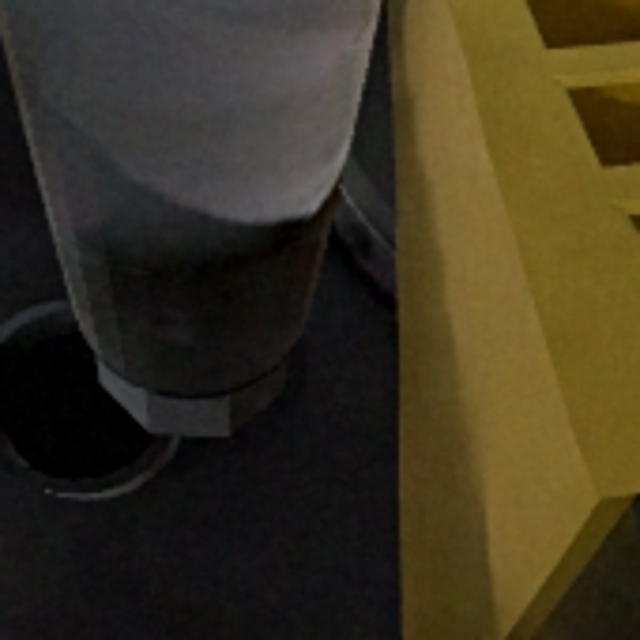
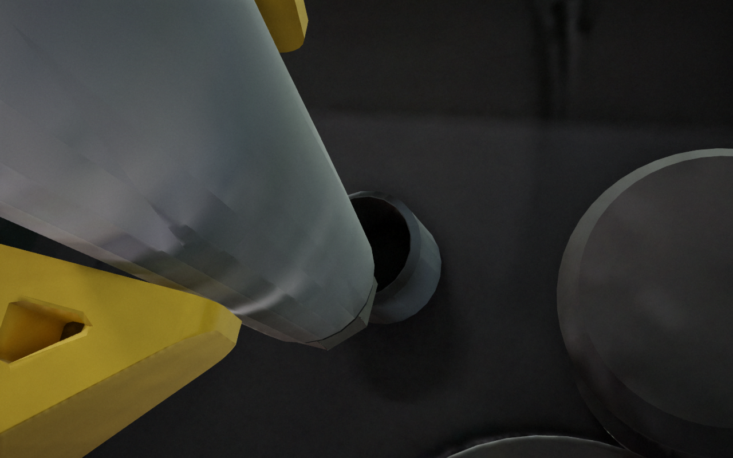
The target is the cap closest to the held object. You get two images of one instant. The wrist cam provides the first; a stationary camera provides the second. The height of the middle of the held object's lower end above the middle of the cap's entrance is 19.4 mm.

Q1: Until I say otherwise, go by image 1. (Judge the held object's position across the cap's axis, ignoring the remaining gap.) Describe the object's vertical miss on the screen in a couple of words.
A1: Too far up

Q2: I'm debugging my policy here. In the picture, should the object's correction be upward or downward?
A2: Downward

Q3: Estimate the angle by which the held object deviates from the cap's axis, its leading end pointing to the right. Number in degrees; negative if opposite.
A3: 0

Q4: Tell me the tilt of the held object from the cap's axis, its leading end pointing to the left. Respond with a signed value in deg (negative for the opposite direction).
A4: 0

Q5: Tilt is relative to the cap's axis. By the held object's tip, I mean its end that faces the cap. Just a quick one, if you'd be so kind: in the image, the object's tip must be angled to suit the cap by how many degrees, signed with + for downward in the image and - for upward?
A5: -14°

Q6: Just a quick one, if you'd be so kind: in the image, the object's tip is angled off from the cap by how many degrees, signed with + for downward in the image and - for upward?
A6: +14°
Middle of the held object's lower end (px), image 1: (193, 356)
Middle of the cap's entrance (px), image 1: (73, 395)
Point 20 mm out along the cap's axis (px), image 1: (56, 376)
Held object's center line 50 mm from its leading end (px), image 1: (188, 136)
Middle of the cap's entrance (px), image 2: (360, 246)
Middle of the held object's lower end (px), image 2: (321, 293)
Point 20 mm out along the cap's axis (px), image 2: (323, 215)
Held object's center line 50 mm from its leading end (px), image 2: (253, 213)
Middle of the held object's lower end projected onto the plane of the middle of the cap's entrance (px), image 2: (358, 315)
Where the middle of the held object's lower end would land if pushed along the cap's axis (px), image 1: (196, 376)
